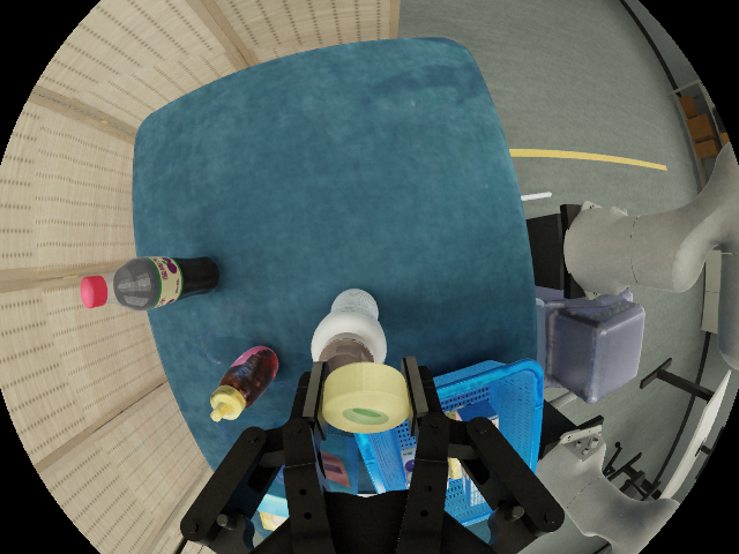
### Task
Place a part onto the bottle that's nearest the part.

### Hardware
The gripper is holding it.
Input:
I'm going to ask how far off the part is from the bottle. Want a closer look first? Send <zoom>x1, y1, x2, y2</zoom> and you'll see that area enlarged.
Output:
<zoom>270, 230, 490, 450</zoom>
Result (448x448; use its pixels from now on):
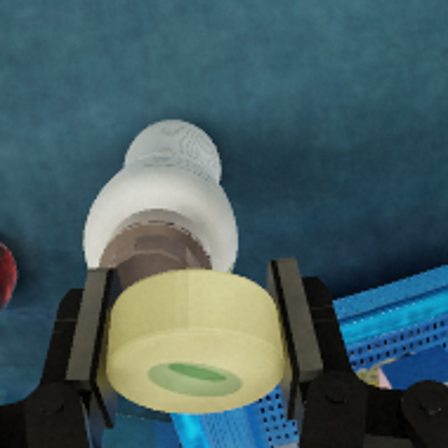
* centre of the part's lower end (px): [194, 317]
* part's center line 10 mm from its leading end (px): [195, 351]
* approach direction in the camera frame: [-0.02, -0.08, 1.00]
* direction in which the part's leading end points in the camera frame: [-0.03, -0.53, 0.85]
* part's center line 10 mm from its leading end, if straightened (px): [194, 337]
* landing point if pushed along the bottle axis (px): [193, 250]
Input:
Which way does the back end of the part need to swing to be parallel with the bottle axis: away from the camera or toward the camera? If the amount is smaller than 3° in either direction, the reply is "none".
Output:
toward
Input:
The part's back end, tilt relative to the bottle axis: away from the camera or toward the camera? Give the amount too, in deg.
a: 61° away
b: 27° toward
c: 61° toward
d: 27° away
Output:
d
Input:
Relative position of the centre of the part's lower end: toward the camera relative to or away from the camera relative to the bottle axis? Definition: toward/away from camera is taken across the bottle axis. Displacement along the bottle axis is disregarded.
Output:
toward
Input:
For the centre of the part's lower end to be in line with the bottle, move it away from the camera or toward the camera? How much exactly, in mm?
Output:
away, 17.7 mm
